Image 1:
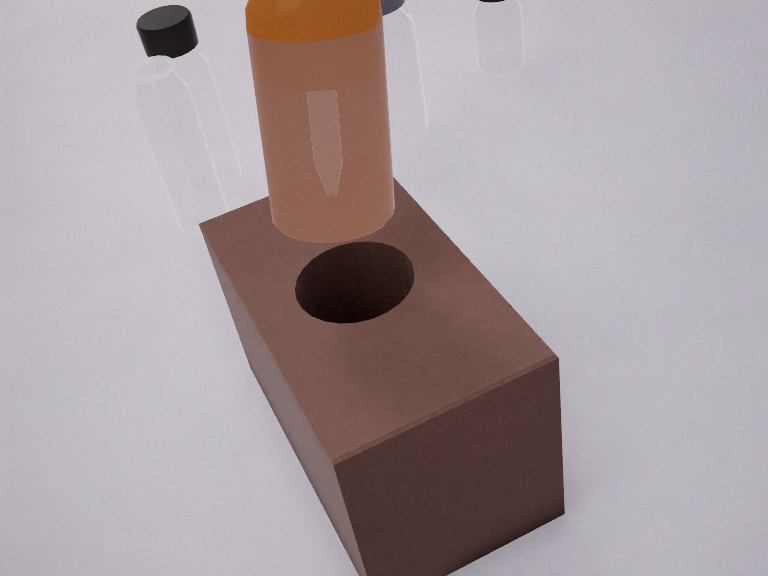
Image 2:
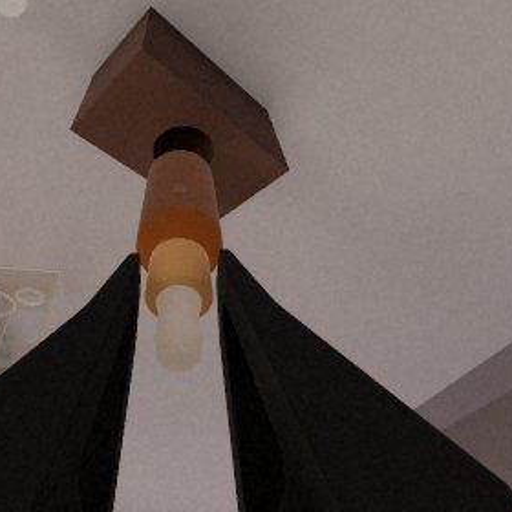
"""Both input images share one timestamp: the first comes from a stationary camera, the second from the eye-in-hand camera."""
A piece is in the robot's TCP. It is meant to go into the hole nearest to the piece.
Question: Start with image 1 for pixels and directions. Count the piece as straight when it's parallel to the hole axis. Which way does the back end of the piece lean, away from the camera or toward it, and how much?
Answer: Away from the camera, 11 degrees.
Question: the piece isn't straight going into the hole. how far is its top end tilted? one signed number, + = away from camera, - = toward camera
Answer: +11°
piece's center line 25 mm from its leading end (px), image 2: (179, 210)
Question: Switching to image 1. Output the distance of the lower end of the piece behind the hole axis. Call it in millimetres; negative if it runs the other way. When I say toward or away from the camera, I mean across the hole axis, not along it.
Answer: 1.1
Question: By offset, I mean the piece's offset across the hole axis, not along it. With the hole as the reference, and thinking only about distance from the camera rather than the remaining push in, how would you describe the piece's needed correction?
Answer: Closer to the camera
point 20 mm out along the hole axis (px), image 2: (183, 180)
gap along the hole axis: 18.8 mm
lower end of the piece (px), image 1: (333, 217)
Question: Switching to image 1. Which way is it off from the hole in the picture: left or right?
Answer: Left
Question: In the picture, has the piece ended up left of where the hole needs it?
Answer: Yes
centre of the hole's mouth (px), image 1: (354, 280)
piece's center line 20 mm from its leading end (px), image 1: (325, 132)
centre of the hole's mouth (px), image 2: (183, 151)
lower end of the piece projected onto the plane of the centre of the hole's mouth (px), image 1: (348, 278)
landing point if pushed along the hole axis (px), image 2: (179, 151)
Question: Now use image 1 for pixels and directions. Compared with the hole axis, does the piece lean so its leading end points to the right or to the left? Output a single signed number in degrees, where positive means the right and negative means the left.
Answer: -7
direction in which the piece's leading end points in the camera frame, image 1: [0.06, 0.87, 0.50]
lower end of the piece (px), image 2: (180, 178)
